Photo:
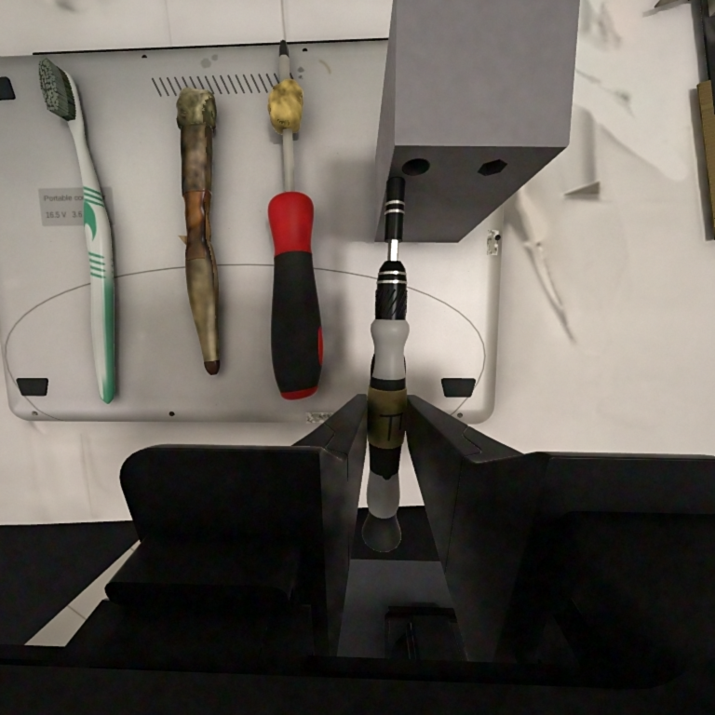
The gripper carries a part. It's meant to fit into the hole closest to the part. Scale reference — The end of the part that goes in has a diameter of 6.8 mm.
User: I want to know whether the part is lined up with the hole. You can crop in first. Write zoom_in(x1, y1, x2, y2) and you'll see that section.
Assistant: zoom_in(330, 110, 490, 270)
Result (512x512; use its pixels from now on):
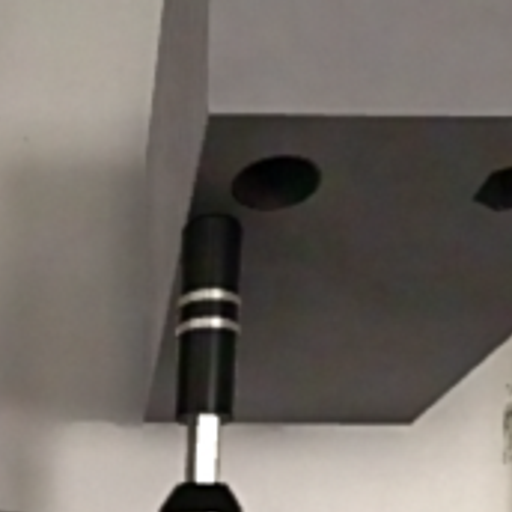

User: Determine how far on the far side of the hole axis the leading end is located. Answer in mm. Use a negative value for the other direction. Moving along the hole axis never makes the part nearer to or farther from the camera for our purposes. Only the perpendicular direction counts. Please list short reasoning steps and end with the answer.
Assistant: Leading end at (212, 226), hole at (276, 184)
Gap along the axis ≈ 1.6 mm
Pushed straight in, it lands at (212, 211)
Its miss has a component of 20.9 px away from the camera
Scale that way ≈ 5.74 px/mm
Offset = 20.9 / 5.74 = 3.6 mm
Answer: 3.6

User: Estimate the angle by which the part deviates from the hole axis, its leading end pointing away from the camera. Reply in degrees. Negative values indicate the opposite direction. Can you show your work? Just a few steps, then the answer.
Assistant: Leading end at (212, 226)
20 mm back along its center line: (204, 424)
If it were straight, that would be at (209, 420)
The difference has a component of 4.7 px away from the camera
At about 3.07 px/mm, that's 4.7 / 3.07 = 1.5 mm
Its tail end leans asin(1.5 / 20) = 4° that way, so its leading end points towards the camera
Answer: -4

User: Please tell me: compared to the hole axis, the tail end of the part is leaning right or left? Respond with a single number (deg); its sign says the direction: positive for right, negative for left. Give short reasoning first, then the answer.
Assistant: Leading end at (212, 226)
20 mm back along its center line: (204, 424)
If it were straight, that would be at (209, 420)
The difference has a component of 5.3 px left
At about 9.17 px/mm, that's 5.3 / 9.17 = 0.6 mm
Its tail end leans asin(0.6 / 20) = 2° that way, so its leading end points right
Answer: -2
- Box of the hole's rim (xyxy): [234, 157, 318, 208]
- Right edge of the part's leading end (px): (243, 224)
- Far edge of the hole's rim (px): (274, 208)
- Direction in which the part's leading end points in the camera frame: [0.02, -0.98, -0.17]
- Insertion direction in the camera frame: [0.00, -1.00, -0.09]
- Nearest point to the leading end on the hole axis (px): (275, 200)
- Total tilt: 5°
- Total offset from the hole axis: 7.4 mm
